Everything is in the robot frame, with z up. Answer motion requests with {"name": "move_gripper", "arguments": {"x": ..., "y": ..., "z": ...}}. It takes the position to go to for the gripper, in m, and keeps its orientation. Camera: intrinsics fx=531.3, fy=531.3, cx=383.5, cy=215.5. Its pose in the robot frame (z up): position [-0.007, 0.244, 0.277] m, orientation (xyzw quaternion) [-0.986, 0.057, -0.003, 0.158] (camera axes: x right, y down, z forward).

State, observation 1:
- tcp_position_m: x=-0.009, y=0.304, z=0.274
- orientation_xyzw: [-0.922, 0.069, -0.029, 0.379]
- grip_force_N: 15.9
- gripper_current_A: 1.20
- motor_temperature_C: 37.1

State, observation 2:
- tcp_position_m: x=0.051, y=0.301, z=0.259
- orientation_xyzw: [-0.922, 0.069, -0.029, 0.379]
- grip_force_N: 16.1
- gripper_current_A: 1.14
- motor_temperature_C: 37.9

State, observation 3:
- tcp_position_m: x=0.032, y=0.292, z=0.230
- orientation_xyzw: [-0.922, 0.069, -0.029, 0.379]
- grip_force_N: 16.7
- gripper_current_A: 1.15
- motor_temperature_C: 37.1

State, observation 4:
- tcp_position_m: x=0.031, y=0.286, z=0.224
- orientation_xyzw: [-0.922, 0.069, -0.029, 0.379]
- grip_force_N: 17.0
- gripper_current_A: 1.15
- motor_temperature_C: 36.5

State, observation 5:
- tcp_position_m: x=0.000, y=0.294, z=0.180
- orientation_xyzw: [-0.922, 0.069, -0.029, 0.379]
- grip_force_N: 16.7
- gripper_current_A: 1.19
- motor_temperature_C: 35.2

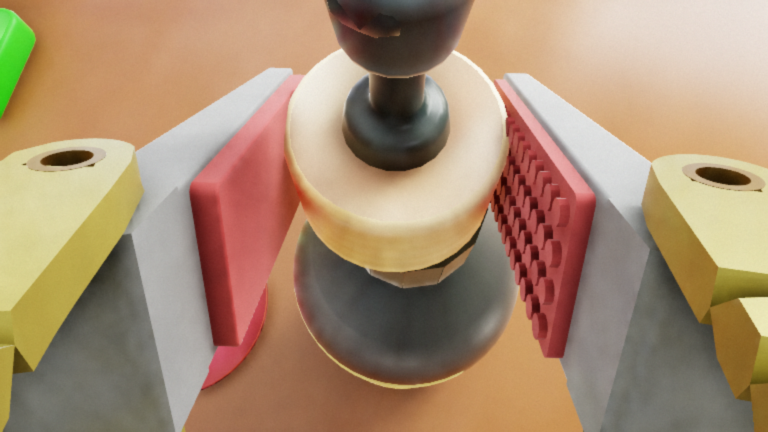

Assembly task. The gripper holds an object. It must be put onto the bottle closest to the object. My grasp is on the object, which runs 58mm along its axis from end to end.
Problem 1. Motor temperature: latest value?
35.2 C

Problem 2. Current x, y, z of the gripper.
x=0.000, y=0.294, z=0.180

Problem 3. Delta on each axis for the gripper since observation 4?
x=-0.031, y=0.008, z=-0.044

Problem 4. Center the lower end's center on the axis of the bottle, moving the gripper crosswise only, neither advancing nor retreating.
{"name": "move_gripper", "arguments": {"x": 0.004, "y": 0.293, "z": 0.180}}
